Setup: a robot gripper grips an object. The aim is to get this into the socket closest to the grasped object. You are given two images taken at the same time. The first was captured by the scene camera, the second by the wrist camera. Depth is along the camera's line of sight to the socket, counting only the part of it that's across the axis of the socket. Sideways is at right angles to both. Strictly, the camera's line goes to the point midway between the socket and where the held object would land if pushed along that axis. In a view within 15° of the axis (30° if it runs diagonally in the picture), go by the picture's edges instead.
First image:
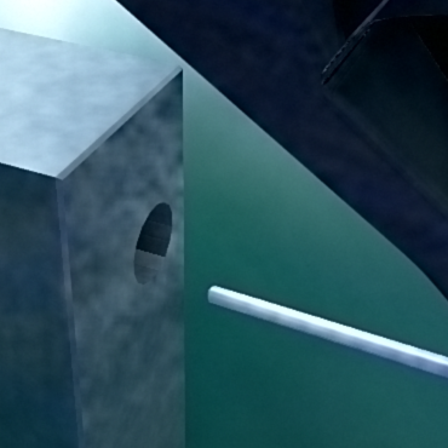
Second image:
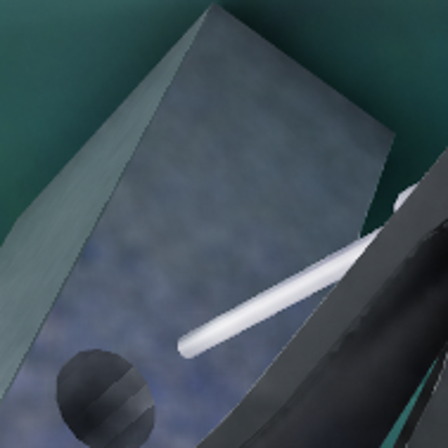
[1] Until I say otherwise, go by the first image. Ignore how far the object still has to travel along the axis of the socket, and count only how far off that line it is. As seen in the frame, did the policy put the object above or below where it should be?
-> Below

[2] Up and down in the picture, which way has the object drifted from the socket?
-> Down

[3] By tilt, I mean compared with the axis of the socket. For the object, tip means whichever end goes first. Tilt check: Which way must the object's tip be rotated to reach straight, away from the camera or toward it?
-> The tip must be rotated 8° toward the camera.

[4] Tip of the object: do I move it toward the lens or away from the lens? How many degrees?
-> Toward the lens, 8°
